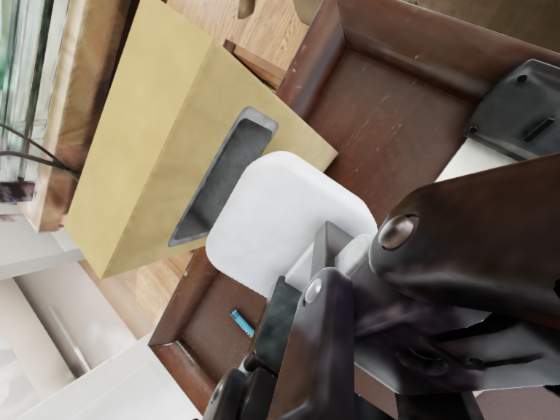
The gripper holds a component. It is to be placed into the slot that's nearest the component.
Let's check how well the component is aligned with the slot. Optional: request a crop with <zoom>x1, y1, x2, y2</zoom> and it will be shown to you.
<zoom>160, 50, 420, 310</zoom>
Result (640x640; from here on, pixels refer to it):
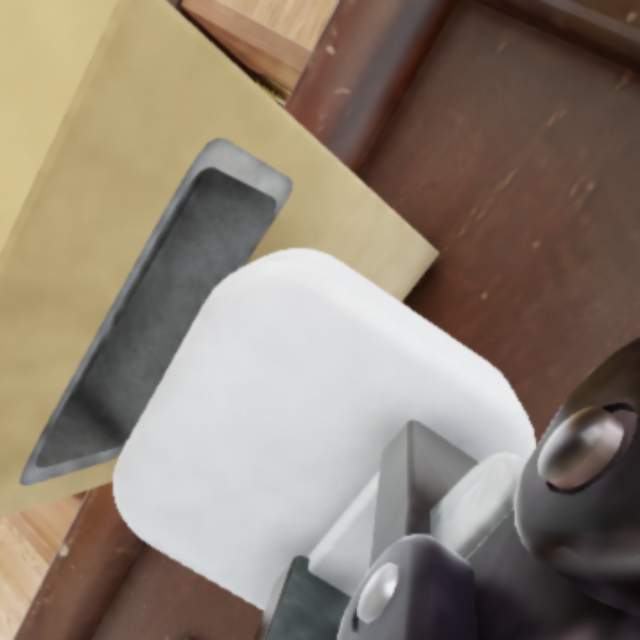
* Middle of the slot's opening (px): [153, 335]
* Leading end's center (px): [178, 365]
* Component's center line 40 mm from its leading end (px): [364, 489]
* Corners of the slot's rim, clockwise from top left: [202, 159], [280, 202], [122, 447], [22, 472]
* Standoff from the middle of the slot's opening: 10 mm
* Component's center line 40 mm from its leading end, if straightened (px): [344, 527]
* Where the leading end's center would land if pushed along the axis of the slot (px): [143, 330]
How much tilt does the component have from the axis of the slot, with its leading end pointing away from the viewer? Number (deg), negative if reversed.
-16.5
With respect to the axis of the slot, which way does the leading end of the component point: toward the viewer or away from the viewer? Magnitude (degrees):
Toward, 16.5°
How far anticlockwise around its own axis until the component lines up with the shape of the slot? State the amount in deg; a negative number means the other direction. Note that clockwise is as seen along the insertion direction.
-2.5
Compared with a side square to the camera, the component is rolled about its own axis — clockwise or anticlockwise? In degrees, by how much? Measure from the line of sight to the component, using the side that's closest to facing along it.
Anticlockwise, 25.8°
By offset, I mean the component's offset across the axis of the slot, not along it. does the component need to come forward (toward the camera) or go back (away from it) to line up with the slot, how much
back, 4 mm
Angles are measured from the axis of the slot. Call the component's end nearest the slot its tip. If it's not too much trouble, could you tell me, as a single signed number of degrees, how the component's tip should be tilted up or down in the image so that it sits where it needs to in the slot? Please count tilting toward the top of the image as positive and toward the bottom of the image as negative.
+10.6°
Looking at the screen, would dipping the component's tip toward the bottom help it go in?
No
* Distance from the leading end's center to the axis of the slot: 4 mm
